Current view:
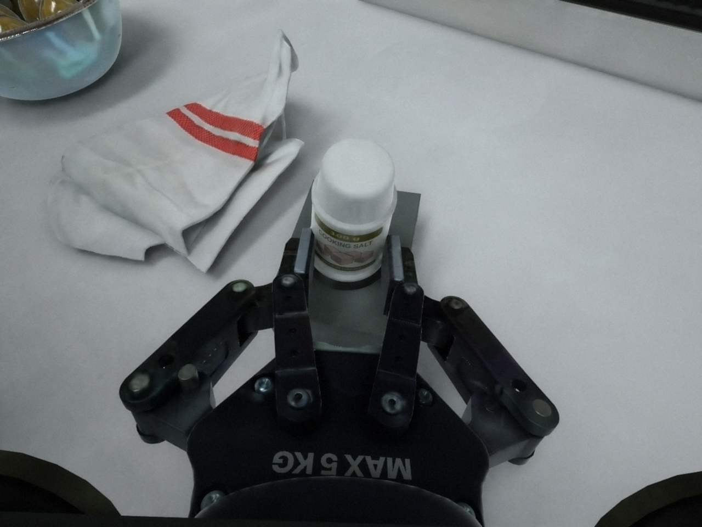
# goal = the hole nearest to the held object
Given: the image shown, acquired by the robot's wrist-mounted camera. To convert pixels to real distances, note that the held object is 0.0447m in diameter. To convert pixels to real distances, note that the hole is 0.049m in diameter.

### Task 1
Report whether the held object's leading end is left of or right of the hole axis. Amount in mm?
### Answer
left, 0.3 mm
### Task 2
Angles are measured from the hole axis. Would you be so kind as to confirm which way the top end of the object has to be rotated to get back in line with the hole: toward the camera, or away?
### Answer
Away
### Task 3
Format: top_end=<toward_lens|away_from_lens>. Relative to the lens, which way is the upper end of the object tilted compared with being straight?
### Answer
top_end=toward_lens
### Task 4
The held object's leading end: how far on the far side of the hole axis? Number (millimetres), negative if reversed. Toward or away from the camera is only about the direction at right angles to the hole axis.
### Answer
-0.4
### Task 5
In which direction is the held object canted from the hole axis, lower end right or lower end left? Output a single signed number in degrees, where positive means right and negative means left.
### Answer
-6
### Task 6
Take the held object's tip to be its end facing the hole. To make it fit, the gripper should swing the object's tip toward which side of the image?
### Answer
Right
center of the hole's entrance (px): (348, 253)
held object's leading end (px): (347, 245)
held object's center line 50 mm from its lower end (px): (354, 192)
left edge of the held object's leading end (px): (306, 247)
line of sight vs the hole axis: 35°
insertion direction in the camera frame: [0.05, 0.54, 0.84]
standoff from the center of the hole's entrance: 8.6 mm
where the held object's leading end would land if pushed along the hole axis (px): (348, 253)
